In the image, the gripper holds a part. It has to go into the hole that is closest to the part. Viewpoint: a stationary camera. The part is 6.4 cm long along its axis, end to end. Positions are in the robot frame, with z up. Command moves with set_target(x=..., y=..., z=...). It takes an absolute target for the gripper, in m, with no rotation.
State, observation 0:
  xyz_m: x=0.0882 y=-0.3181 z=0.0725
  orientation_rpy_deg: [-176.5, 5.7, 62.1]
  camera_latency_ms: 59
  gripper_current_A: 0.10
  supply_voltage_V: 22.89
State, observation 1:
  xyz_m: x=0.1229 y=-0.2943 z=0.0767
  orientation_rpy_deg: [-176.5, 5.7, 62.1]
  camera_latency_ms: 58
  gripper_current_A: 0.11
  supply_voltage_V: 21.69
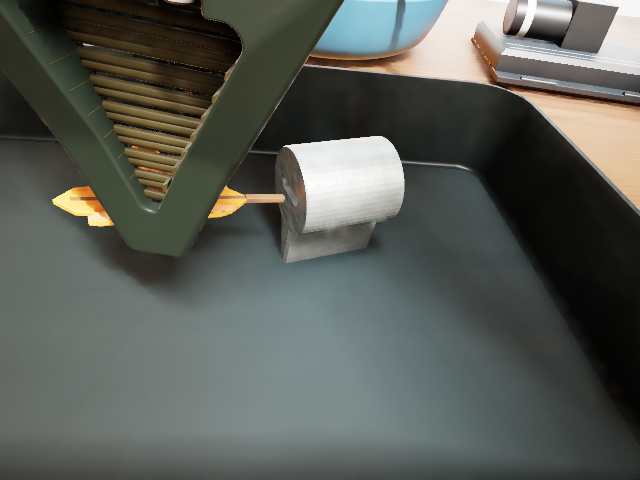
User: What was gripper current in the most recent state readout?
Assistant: 0.11 A

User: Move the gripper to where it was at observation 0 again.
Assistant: set_target(x=0.0882, y=-0.3181, z=0.0725)
